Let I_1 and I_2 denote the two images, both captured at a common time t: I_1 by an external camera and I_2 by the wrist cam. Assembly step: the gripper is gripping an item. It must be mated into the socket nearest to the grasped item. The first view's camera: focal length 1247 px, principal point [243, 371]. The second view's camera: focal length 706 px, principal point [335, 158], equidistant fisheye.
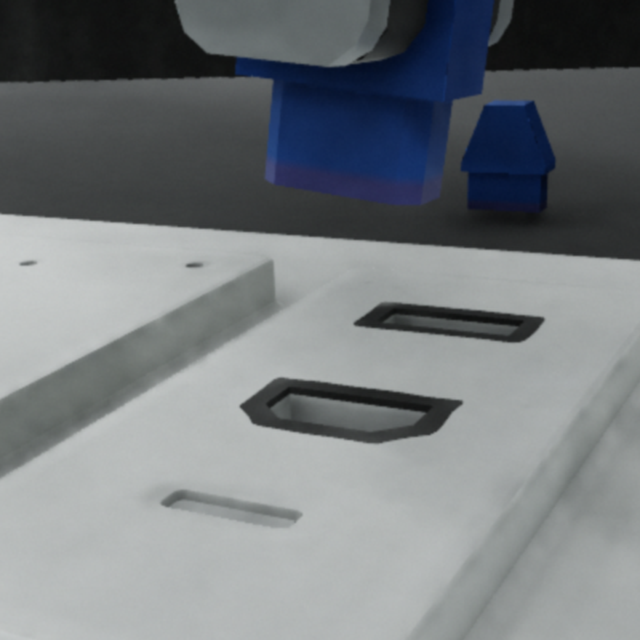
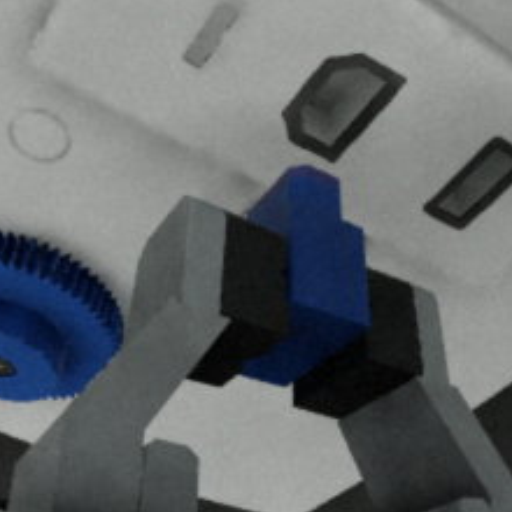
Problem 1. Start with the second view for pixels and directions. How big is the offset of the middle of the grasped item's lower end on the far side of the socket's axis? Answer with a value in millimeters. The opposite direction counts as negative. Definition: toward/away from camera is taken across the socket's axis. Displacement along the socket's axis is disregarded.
-1
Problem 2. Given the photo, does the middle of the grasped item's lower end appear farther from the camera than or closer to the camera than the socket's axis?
closer
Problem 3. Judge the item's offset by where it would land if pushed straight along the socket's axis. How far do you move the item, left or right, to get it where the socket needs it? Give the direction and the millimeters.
9 mm right
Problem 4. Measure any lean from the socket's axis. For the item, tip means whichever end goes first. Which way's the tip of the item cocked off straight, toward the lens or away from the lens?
Toward
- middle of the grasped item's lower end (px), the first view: [347, 189]
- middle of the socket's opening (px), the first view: [342, 410]
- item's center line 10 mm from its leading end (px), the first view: [358, 88]
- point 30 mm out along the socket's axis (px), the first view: [336, 147]
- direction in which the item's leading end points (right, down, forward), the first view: [-0.08, 0.94, 0.32]
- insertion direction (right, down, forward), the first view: [0.05, 0.94, 0.32]
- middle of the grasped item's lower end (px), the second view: [288, 199]
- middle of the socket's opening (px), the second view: [337, 105]
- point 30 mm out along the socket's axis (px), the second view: [348, 213]
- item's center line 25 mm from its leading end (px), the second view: [288, 338]
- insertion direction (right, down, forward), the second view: [-0.05, -0.62, 0.78]
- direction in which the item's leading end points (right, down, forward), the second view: [-0.04, -0.71, 0.70]
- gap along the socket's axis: 27 mm
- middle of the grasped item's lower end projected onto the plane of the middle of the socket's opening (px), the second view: [288, 103]
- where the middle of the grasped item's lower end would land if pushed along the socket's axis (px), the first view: [352, 440]
